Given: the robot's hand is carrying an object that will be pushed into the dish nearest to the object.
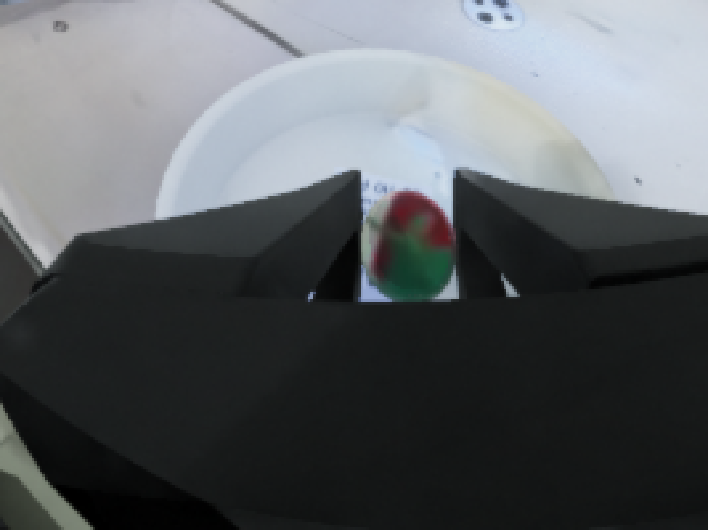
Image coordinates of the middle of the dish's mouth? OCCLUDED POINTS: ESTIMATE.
(407, 211)

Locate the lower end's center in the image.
(407, 252)

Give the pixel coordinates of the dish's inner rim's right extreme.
(618, 278)

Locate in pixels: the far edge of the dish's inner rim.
(459, 70)

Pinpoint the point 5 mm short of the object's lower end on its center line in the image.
(407, 243)

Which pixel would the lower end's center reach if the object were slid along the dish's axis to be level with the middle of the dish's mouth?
(405, 260)

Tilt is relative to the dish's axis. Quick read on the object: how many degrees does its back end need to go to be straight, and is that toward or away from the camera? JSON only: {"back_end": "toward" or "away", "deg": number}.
{"back_end": "away", "deg": 11}

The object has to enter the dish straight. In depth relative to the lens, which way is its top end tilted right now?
Toward the lens

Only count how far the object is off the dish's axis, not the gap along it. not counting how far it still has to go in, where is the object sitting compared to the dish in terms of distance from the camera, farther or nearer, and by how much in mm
nearer, 12.1 mm
